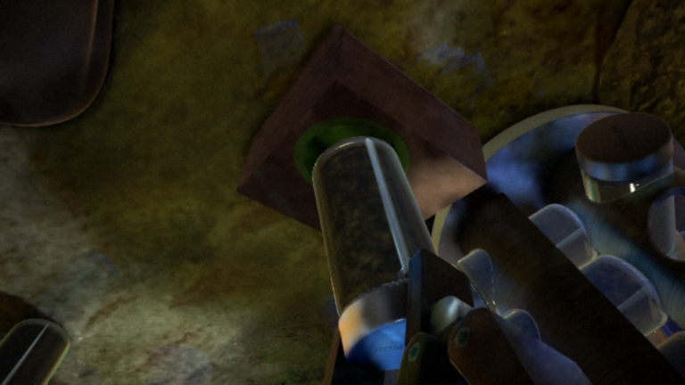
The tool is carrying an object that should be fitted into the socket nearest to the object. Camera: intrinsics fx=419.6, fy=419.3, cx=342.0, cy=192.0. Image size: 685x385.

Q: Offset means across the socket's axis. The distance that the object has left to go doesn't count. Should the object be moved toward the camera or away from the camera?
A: away from the camera
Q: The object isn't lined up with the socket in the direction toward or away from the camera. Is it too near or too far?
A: Too near
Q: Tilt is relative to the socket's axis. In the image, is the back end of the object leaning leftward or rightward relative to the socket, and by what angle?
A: Rightward, 15°
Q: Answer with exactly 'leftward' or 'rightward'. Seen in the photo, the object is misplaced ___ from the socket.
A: rightward
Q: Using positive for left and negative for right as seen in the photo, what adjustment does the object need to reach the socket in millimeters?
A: +2.2 mm
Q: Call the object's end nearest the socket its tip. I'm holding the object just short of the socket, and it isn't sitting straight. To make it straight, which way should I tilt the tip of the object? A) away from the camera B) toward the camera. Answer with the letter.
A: B
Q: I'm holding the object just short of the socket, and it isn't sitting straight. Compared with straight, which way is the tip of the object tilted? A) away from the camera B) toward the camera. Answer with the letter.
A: A
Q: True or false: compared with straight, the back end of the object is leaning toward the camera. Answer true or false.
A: true
